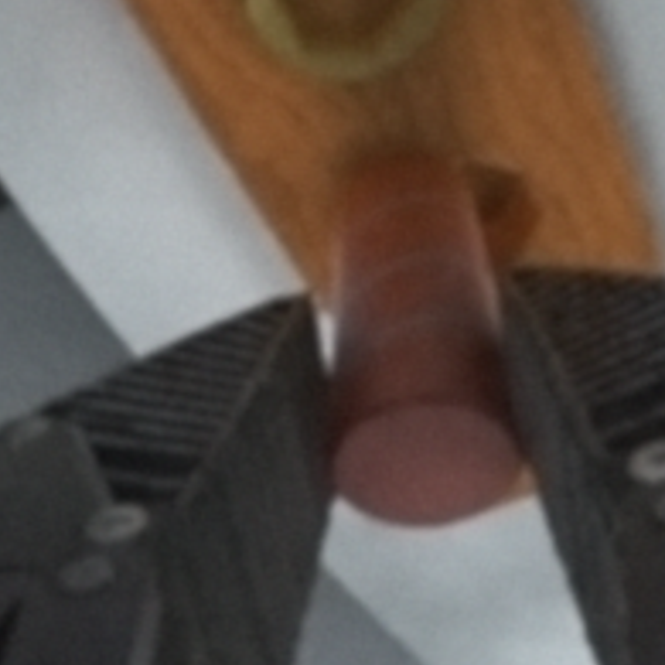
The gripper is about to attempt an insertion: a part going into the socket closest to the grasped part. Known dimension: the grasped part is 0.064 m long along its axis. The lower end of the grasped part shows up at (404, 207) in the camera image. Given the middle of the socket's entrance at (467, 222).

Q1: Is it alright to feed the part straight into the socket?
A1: Not yet. Tilt the part's rear end 4.4° right and 6.3° away from the camera, pivoting on its leading end. Shift the part 10.2 mm right and 9.0 mm away from the camera. Then slide it straight in.
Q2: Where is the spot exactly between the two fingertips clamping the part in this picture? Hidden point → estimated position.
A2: (417, 370)
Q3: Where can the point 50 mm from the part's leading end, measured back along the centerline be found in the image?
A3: (420, 395)
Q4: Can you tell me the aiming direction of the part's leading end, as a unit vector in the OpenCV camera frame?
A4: [-0.07, -0.42, 0.90]
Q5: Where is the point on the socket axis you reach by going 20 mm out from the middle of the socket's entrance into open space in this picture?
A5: (491, 291)
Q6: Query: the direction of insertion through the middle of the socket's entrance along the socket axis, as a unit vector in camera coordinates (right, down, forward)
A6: [-0.17, -0.49, 0.85]
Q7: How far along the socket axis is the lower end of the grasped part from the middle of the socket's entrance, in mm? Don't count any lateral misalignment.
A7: 2.0 mm
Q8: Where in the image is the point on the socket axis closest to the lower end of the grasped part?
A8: (469, 229)
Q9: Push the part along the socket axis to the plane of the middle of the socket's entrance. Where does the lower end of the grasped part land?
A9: (403, 200)
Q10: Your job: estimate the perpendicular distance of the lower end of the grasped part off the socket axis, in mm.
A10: 13.6 mm
